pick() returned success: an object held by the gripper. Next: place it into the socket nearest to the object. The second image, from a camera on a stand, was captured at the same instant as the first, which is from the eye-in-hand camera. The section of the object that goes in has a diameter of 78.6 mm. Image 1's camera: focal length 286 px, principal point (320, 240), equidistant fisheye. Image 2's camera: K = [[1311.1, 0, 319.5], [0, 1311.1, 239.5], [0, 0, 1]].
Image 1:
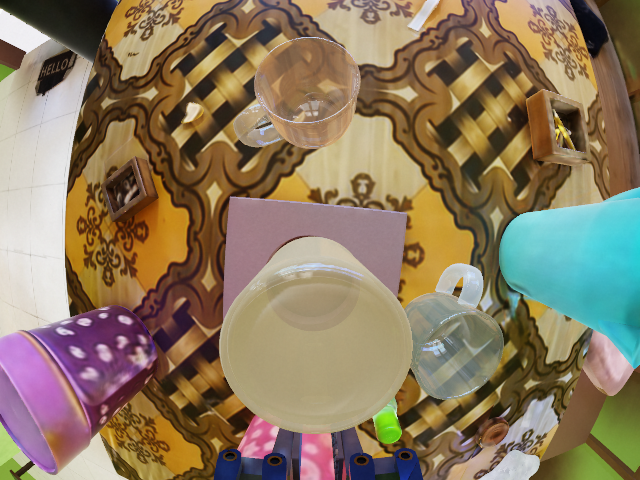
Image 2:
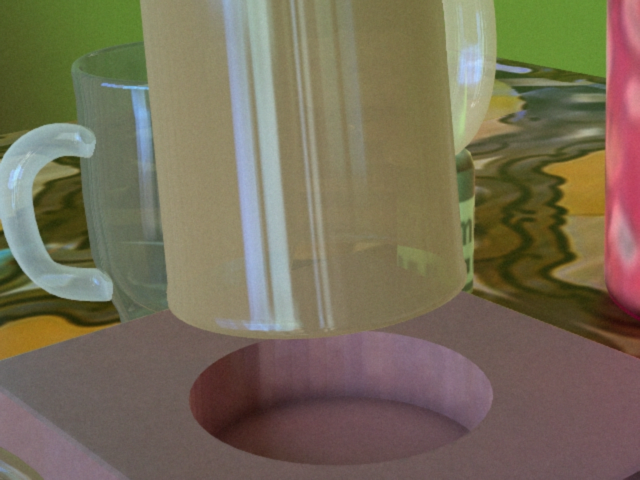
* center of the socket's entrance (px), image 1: (308, 281)
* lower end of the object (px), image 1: (313, 287)
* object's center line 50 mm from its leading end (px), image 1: (314, 304)
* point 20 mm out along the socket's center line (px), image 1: (306, 286)
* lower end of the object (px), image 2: (317, 285)
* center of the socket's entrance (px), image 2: (340, 390)
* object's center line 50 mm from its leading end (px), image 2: (300, 99)
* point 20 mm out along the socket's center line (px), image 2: (339, 321)
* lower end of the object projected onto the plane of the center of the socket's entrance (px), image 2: (319, 384)
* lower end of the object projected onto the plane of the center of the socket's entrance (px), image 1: (315, 279)
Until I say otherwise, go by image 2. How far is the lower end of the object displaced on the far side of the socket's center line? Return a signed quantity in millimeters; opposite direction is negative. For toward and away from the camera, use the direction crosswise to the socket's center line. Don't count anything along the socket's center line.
4
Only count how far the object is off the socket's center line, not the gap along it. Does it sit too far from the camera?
Yes.
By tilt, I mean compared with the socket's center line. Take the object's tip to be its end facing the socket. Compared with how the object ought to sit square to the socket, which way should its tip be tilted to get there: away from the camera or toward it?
Away from the camera
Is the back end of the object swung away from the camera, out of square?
Yes
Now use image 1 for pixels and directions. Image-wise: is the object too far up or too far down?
Too far up
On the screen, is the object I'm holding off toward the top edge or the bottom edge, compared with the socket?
top
